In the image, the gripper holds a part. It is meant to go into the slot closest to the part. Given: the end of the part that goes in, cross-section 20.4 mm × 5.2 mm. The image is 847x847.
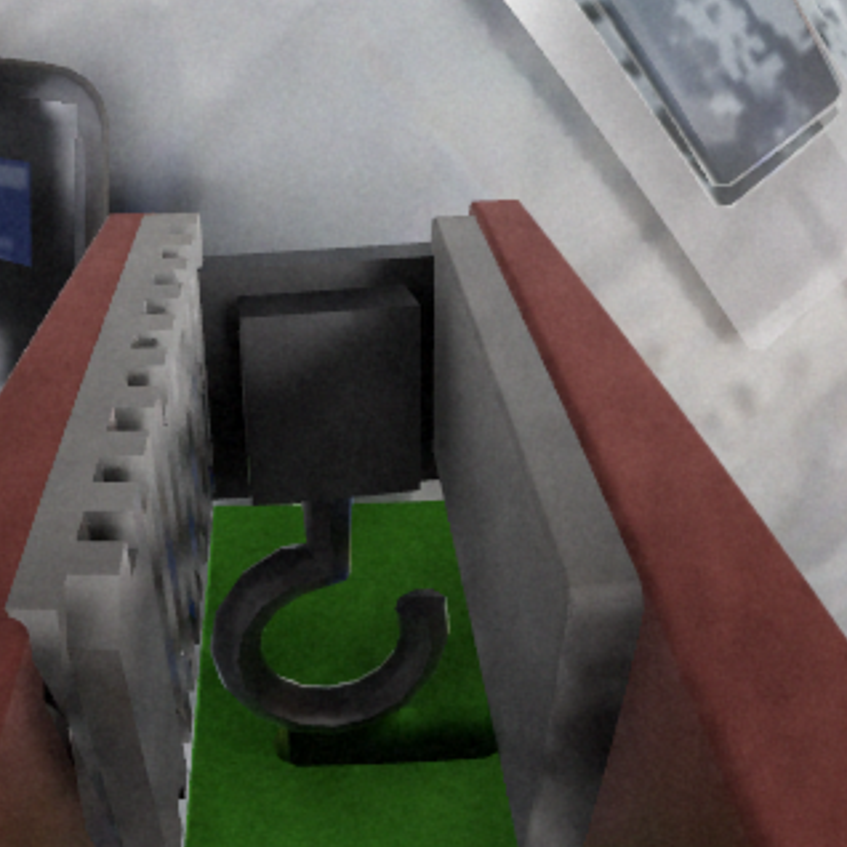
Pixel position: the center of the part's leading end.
(334, 727)

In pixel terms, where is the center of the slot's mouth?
(389, 735)

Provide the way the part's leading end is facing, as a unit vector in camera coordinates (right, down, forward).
[0.03, 0.97, 0.23]

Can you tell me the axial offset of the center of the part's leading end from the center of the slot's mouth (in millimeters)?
2

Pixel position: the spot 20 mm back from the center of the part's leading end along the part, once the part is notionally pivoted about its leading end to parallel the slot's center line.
(331, 590)

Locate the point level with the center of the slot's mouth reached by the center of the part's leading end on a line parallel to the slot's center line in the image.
(334, 737)

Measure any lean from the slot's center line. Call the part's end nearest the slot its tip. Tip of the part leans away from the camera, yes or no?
No

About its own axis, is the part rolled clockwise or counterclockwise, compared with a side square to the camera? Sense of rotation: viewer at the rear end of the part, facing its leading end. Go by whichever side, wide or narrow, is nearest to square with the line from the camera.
counterclockwise

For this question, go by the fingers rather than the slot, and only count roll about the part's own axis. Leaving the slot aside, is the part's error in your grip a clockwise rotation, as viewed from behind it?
No

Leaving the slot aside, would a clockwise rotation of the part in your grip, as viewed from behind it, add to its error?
No

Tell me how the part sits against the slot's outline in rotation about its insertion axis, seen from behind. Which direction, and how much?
Counterclockwise, 7 degrees
